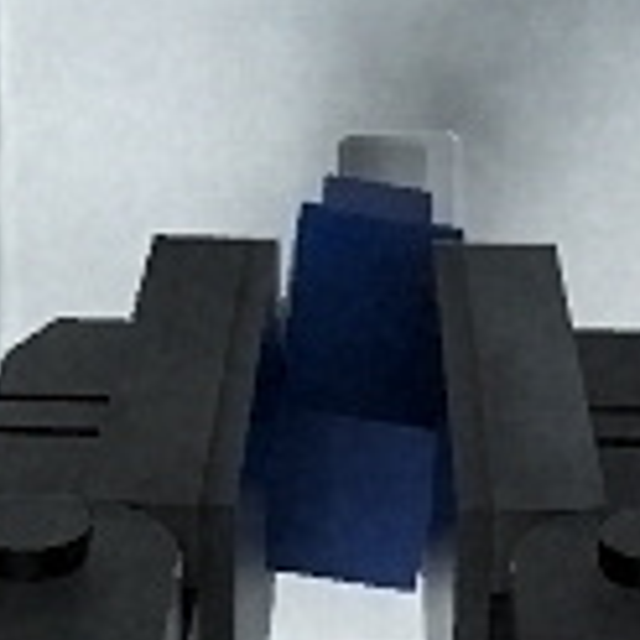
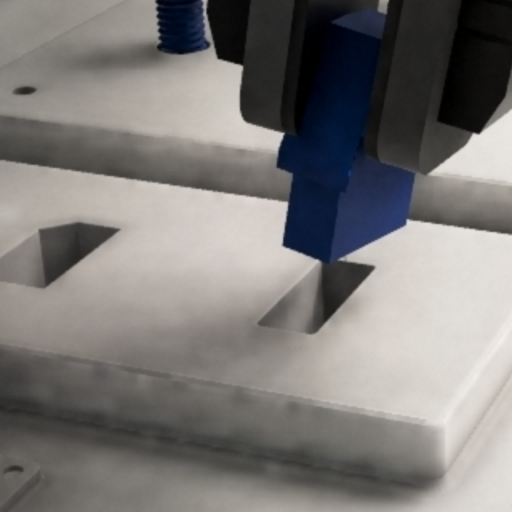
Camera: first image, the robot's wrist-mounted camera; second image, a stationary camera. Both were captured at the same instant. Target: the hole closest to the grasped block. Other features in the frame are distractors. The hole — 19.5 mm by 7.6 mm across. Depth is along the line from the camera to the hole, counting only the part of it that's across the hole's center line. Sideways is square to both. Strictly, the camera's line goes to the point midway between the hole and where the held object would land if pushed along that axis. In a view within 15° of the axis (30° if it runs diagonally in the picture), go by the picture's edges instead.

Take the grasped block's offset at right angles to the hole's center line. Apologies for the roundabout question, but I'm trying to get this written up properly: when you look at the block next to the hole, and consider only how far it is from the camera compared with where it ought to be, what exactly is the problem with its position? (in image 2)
It's too close to the camera
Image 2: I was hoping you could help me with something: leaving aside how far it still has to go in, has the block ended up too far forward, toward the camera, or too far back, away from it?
forward
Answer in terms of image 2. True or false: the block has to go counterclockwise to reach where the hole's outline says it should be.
True.
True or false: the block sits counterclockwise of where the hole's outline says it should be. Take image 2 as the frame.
False.
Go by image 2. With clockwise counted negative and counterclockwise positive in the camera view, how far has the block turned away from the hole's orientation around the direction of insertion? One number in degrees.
-9°
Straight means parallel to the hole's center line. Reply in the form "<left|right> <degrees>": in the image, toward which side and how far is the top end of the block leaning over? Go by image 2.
right 10
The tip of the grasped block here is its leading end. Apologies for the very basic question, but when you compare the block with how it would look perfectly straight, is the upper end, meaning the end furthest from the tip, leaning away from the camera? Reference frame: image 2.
Yes
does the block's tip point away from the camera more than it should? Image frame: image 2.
no
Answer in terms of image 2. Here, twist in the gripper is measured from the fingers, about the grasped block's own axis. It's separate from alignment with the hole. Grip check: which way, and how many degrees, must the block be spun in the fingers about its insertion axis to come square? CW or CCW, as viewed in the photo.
CCW 9°
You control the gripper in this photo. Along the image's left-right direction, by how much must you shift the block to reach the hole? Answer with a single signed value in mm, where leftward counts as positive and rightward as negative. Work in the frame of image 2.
+3.7 mm
